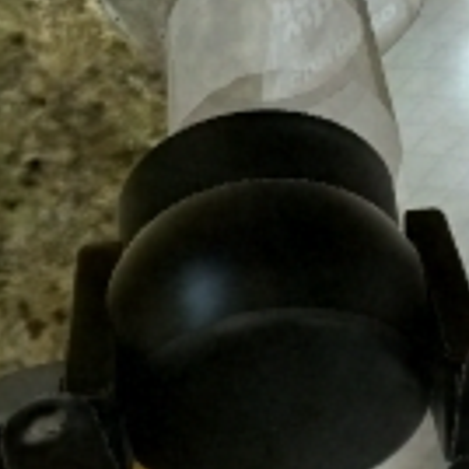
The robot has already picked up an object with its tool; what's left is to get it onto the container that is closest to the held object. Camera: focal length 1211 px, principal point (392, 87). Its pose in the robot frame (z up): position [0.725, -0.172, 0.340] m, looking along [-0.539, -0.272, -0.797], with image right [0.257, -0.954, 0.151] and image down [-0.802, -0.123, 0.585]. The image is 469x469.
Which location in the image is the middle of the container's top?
(286, 164)
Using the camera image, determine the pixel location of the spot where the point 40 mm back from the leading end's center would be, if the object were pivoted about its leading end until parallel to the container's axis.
(275, 394)
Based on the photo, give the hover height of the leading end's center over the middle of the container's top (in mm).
9.3 mm
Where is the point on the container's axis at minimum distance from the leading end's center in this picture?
(290, 198)
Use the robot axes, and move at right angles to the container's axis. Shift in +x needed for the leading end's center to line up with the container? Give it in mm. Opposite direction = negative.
3.6
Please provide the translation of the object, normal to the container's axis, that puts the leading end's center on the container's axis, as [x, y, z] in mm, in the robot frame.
[3.6, -5.0, 0.0]
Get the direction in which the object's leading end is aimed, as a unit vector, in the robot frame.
[0.08, 0.03, -1.00]
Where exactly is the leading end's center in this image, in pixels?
(258, 211)
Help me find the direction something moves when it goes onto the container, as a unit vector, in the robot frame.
[0.00, 0.00, -1.00]
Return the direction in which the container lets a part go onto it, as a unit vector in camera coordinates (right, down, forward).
[-0.15, -0.58, 0.80]
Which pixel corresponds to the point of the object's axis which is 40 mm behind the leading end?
(277, 408)
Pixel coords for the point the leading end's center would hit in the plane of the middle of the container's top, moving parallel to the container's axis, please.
(254, 176)
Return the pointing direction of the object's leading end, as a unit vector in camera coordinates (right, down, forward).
[-0.16, -0.65, 0.75]
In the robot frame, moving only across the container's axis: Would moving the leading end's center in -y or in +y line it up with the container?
-y
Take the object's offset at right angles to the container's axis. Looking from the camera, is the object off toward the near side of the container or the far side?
Far side
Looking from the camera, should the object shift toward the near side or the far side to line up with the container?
Near side
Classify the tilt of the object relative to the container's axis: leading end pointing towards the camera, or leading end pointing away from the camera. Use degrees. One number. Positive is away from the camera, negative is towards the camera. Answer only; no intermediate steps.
-4.7
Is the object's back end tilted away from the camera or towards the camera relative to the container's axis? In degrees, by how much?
Away, 4.7°
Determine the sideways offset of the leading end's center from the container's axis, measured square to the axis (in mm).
6.2 mm
